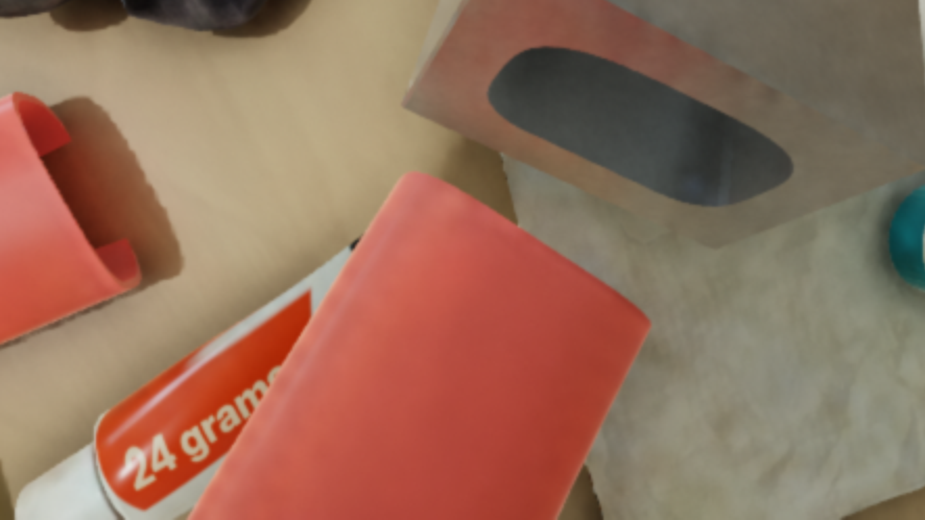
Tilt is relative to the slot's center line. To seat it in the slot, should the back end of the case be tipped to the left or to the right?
right

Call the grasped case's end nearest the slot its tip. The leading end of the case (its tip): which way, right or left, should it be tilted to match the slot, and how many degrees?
Left, 14°

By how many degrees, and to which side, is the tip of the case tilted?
14° to the right

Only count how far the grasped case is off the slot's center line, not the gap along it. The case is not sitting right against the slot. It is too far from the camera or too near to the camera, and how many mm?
Too far from the camera, by 10 mm.

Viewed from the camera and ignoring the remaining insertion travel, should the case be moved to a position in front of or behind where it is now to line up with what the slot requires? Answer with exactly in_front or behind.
in_front

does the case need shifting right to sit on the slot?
yes

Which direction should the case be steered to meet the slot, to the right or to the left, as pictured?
It should be steered to the right.
